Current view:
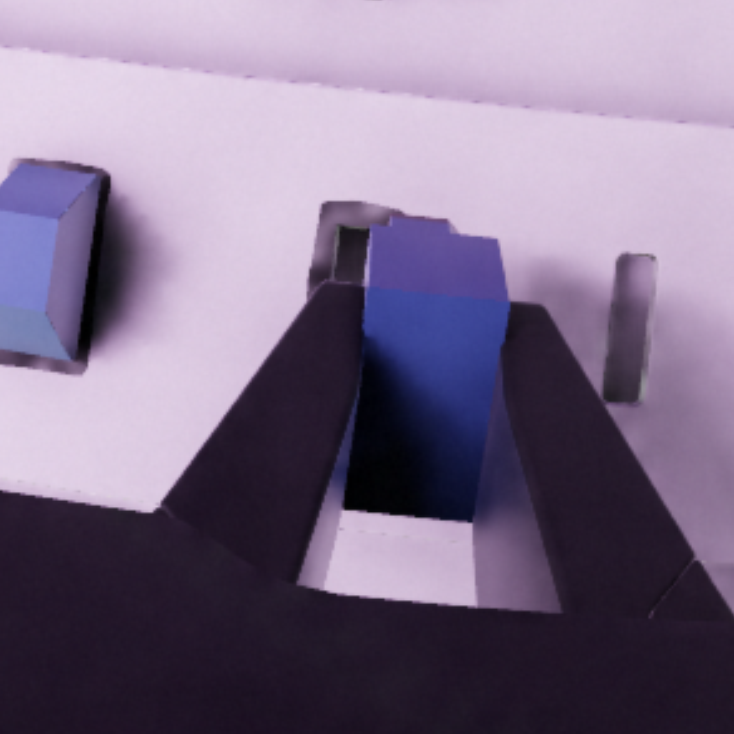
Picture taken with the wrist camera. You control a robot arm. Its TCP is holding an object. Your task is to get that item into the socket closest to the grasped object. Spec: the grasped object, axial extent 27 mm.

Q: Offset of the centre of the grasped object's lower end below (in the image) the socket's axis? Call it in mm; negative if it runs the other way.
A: -1.7
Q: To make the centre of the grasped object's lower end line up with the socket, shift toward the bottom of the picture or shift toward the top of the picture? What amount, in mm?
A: 1.7 mm down
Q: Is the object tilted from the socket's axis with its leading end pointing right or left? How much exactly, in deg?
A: 1° left
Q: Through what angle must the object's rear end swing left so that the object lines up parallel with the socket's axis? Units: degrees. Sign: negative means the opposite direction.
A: 1
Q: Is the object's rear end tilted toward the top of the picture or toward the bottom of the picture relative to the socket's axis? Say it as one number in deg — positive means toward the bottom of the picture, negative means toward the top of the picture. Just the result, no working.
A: 21
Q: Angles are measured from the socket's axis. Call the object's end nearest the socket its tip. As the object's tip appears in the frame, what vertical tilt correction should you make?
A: Tip tilted down
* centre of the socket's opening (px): (369, 309)
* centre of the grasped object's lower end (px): (419, 295)
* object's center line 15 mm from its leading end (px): (421, 354)
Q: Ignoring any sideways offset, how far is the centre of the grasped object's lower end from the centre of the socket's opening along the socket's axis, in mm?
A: Unclear from nearly end-on: roughly 15 to 34 mm. A side view would help.
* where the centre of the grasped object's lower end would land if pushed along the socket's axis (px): (419, 293)
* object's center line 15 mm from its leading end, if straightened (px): (418, 296)
